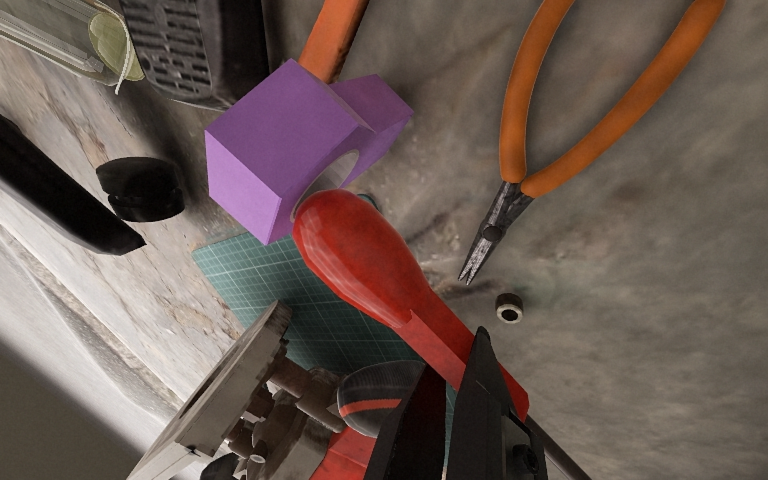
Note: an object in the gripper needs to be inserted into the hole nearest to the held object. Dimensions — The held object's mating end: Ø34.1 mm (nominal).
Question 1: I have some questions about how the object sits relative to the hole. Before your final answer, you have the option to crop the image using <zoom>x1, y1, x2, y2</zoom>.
<zoom>150, 150, 480, 480</zoom>
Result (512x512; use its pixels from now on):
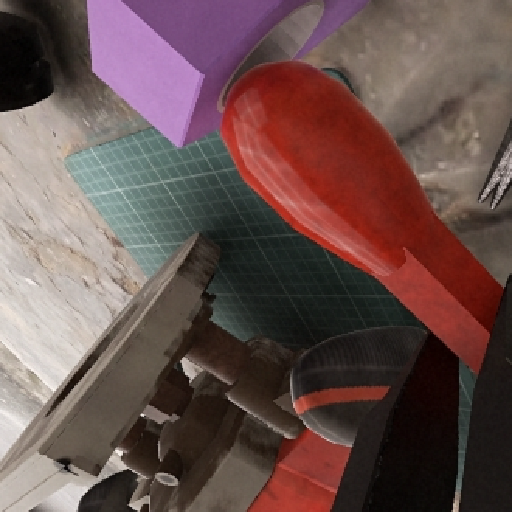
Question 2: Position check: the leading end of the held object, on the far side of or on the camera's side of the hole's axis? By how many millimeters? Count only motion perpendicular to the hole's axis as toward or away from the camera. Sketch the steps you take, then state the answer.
Leading end at (248, 83), hole at (273, 58)
Gap along the axis ≈ 2.3 mm
Pushed straight in, it lands at (241, 76)
Its miss has a component of 9.9 px towards the camera
Scale that way ≈ 0.91 px/mm
Offset = 9.9 / 0.91 = 10.9 mm
So: Camera's side, 10.9 mm
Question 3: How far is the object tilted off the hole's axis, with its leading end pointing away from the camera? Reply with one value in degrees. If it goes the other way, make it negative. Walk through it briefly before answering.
If it were straight, the object would be seen about 77° from end-on
It's seen about 72° from end-on
Its back end leans 77 - 72 = 5° towards the camera, so its leading end points away from the camera
So: 5
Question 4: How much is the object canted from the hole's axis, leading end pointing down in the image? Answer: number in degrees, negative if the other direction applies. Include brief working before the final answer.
Leading end at (248, 83)
50 mm back along its center line: (384, 222)
If it were straight, that would be at (388, 212)
The difference has a component of 8.7 px down in the image
At about 3.85 px/mm, that's 8.7 / 3.85 = 2.3 mm
Its back end leans asin(2.3 / 50) = 3° that way, so its leading end points up in the image
So: -3
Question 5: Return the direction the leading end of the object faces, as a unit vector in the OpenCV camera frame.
[-0.70, -0.71, 0.02]
